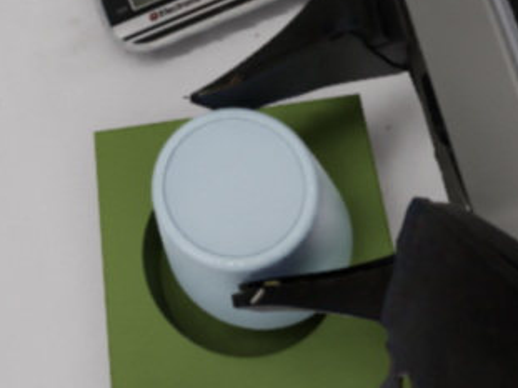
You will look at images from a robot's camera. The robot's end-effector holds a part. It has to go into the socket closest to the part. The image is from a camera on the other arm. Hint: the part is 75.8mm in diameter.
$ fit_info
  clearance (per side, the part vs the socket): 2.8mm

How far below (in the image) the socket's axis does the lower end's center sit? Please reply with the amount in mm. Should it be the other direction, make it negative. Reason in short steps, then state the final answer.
Lower end at (255, 233), socket at (238, 252)
Gap along the axis ≈ 1.1 mm
Pushed straight in, it lands at (255, 233)
Its miss has a component of 17.9 px toward the top of the picture
Scale that way ≈ 2.48 px/mm
Offset = 17.9 / 2.48 = 7.2 mm
So: -7.2

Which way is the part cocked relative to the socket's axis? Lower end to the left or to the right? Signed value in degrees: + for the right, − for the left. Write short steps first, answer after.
Lower end at (255, 233)
50 mm back along its center line: (242, 205)
If it were straight, that would be at (239, 205)
The difference has a component of 3.0 px to the right
At about 2.77 px/mm, that's 3.0 / 2.77 = 1.1 mm
Its top leans asin(1.1 / 50) = 1° that way, so its lower end points to the left
So: -1

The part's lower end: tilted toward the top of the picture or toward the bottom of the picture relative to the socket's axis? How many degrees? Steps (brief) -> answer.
Lower end at (255, 233)
50 mm back along its center line: (242, 205)
If it were straight, that would be at (239, 205)
The difference has a component of 0.3 px toward the bottom of the picture
At about 2.76 px/mm, that's 0.3 / 2.76 = 0.1 mm
Its top leans asin(0.1 / 50) = 0° that way
So: 0°
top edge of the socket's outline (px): (229, 156)
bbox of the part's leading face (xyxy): [164, 145, 351, 329]
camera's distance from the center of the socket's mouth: 38.7 cm
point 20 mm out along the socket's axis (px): (232, 243)
